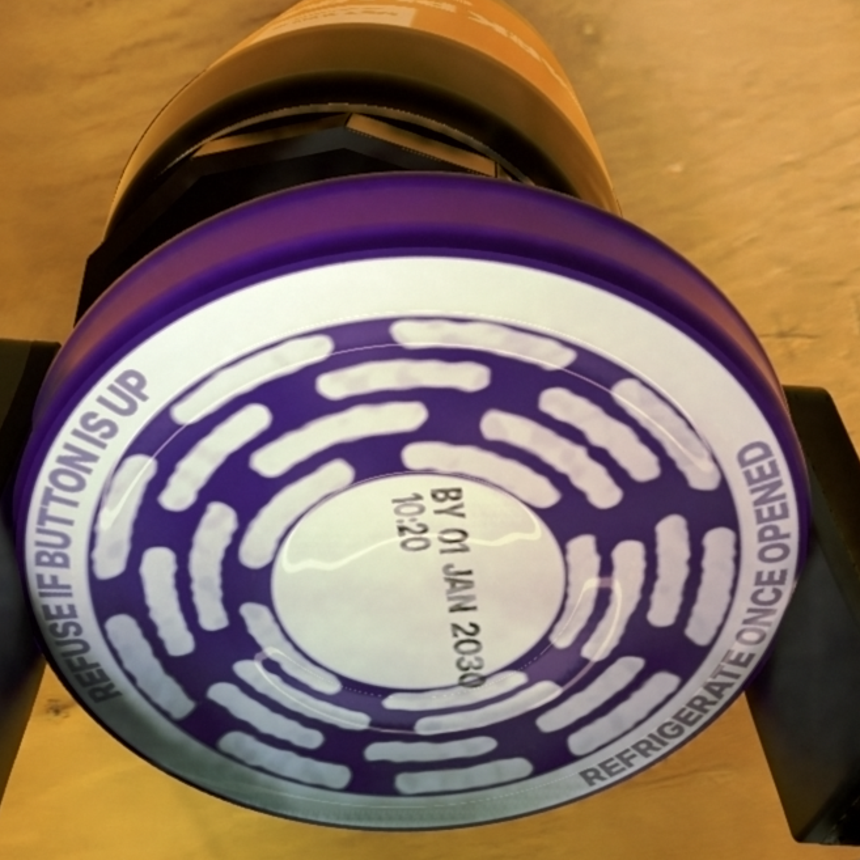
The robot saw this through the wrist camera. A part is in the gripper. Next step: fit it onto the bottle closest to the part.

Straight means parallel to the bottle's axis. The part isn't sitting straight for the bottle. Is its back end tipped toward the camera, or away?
Away
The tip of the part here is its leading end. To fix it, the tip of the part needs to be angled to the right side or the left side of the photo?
It needs to be angled to the right side.
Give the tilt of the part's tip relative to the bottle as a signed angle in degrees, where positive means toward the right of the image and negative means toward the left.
-6°
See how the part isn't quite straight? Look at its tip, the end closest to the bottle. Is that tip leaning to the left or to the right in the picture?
Left
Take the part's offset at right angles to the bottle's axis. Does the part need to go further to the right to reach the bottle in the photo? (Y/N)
N
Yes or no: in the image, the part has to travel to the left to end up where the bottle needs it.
Yes
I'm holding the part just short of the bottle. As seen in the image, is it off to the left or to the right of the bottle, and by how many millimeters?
To the right, 9.7 mm
